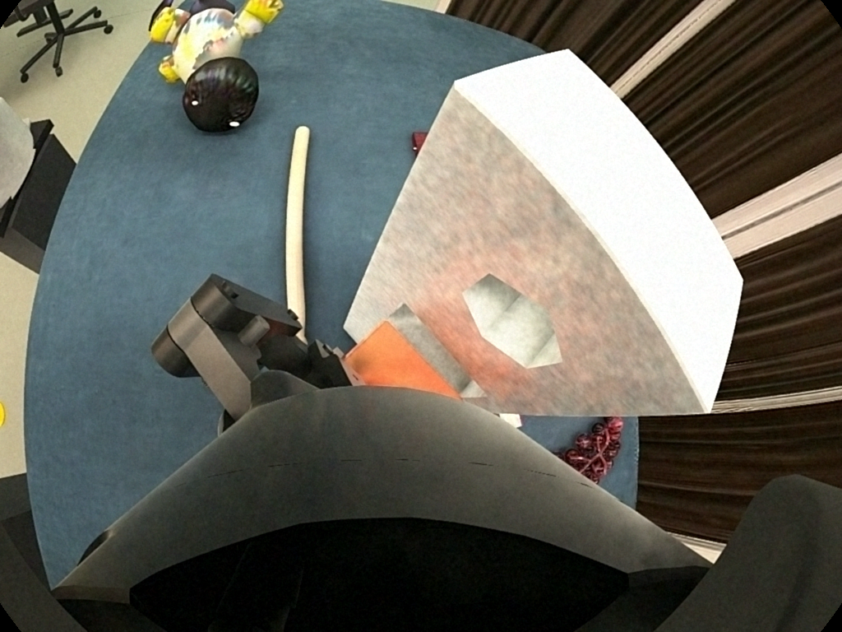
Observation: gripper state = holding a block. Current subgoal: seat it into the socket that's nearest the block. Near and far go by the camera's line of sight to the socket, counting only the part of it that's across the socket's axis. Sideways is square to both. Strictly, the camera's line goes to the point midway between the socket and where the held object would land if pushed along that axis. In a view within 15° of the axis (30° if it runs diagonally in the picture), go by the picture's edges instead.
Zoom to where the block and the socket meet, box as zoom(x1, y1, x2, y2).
zoom(300, 230, 520, 450)
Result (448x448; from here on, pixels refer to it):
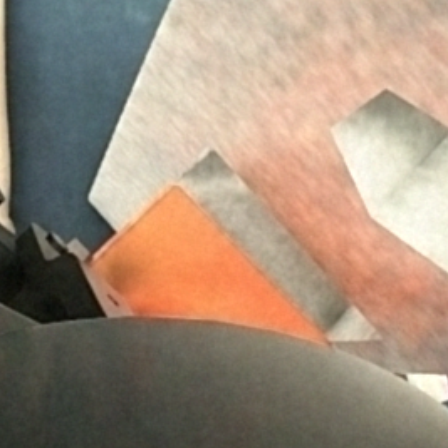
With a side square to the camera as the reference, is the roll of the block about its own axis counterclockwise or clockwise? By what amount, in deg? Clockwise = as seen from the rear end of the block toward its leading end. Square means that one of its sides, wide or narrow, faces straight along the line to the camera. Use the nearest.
11 deg clockwise
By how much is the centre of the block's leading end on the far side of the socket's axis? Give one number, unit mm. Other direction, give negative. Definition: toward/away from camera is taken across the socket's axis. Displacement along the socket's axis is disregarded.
-4.6
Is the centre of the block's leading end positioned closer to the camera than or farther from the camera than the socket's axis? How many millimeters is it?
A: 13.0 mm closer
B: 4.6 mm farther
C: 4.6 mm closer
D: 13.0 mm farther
C
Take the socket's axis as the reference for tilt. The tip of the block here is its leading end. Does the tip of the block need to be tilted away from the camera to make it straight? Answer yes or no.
yes
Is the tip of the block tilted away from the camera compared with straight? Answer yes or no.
no
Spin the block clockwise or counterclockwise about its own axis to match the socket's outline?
Counterclockwise
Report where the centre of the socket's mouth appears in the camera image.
(270,255)
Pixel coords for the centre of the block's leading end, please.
(257,267)
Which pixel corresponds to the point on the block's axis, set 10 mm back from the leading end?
(227,295)
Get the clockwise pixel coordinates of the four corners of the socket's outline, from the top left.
(209,143), (384,339), (318,341), (174,182)
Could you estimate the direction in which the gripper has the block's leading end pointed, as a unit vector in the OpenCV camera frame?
[0.72, -0.69, 0.12]
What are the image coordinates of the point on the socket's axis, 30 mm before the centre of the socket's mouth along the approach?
(185,337)
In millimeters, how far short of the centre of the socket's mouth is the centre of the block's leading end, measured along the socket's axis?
6.2 mm
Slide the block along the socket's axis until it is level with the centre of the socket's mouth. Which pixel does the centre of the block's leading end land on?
(274,250)
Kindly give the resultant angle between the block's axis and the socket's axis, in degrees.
14
